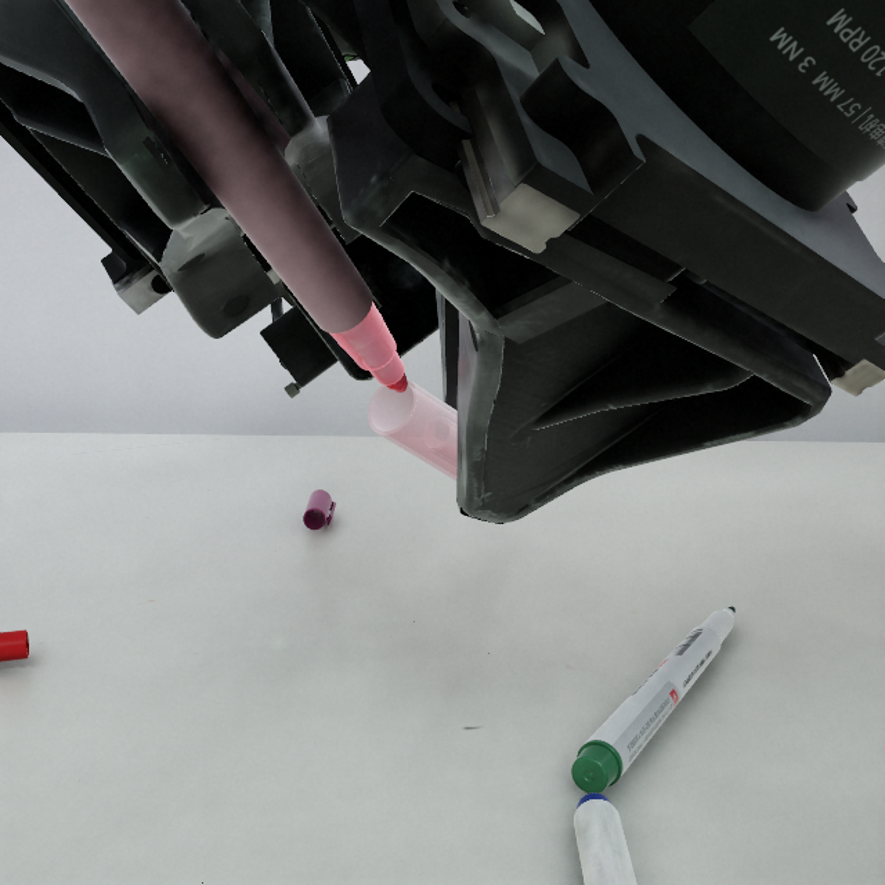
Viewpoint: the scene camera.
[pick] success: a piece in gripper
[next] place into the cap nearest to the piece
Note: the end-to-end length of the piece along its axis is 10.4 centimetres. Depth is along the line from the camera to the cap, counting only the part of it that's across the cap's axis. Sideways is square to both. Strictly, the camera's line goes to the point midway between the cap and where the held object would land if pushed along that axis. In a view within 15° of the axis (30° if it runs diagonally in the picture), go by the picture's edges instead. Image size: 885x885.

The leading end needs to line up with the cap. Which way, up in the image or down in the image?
down

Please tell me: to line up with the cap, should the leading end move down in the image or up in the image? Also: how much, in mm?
down, 4.1 mm

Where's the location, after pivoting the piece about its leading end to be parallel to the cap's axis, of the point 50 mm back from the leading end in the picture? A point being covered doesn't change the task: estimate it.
(219, 269)

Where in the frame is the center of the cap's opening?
(391, 405)

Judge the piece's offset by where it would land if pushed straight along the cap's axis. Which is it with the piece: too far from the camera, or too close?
Too close to the camera, 1.1 mm.

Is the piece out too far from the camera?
No

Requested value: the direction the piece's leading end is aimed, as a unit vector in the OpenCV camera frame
[0.37, 0.51, 0.78]

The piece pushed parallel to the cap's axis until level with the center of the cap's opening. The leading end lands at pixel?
(405, 390)

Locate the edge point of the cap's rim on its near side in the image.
(407, 416)

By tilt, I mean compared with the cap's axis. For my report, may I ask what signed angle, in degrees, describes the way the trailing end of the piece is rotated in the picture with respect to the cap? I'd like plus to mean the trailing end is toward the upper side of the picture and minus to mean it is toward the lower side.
+14°

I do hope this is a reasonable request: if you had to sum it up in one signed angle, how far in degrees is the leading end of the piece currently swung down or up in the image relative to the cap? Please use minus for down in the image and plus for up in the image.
-14°

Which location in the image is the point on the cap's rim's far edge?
(375, 395)

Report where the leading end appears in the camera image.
(403, 389)
